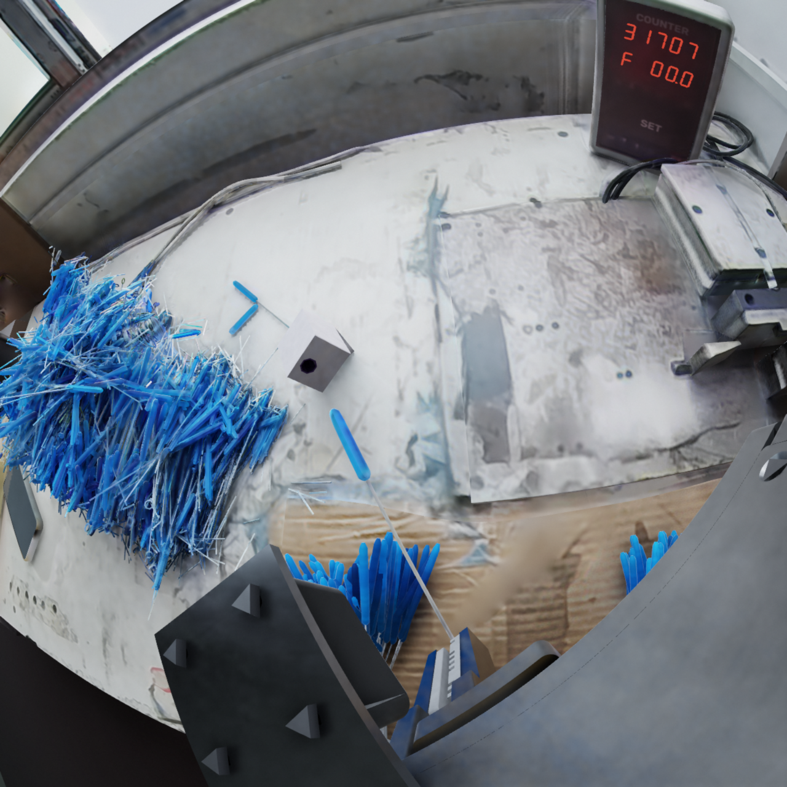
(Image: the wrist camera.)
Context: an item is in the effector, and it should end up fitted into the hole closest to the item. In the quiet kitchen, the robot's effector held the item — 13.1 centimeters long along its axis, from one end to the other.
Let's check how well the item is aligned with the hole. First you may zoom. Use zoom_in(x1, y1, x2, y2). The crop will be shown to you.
zoom_in(250, 330, 380, 460)
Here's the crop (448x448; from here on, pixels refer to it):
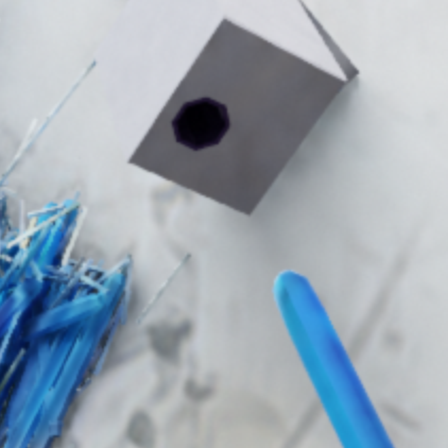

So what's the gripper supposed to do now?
Swing the item's rear end 9.1° closer to the camera, pivoting on its leading end. Move the item 0.0027 m left and 0.0046 m closer to the camera. Then guide it straight in.
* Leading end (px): [285, 277]
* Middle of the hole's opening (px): [201, 123]
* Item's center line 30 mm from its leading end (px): [360, 431]
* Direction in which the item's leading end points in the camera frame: [-0.42, -0.65, 0.63]
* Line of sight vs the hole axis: 32.0°
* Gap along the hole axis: 0.0402 m
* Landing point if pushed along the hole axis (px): [224, 138]
